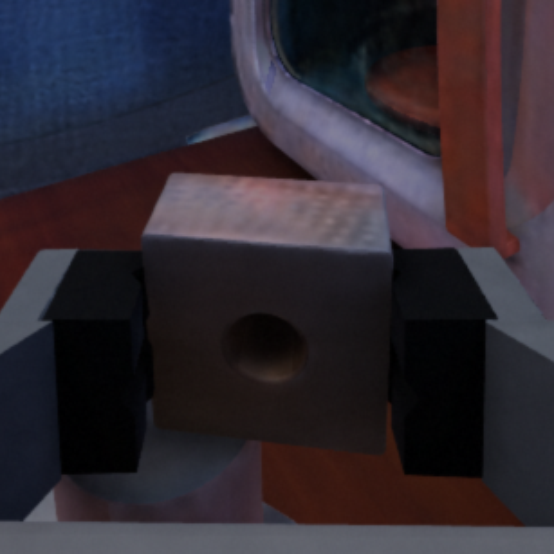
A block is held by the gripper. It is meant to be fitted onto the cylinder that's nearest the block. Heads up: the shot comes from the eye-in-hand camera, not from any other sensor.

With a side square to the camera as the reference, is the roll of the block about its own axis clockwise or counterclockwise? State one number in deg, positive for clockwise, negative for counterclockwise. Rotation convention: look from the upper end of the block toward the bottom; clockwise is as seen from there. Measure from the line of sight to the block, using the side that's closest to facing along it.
+6
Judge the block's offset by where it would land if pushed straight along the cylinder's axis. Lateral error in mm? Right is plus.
16.0 mm
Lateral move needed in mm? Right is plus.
-16.0 mm
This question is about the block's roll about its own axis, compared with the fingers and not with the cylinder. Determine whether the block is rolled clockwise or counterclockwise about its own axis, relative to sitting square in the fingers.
Clockwise
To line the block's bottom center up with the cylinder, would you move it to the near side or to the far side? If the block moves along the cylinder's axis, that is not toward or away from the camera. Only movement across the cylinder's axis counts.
Far side
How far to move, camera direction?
2.0 mm away from the camera.
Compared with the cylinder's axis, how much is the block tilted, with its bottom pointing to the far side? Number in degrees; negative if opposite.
0
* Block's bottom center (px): (271,395)
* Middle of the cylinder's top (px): (154,397)
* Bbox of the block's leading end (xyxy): [152, 343, 386, 459]
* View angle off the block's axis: 44°
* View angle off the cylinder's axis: 44°
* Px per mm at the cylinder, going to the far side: 6.3
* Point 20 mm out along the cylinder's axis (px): (145,273)
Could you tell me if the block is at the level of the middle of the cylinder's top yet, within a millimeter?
Yes
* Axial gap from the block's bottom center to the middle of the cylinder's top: 0.7 mm
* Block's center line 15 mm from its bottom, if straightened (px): (269,302)
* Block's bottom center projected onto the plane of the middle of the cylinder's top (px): (271,399)
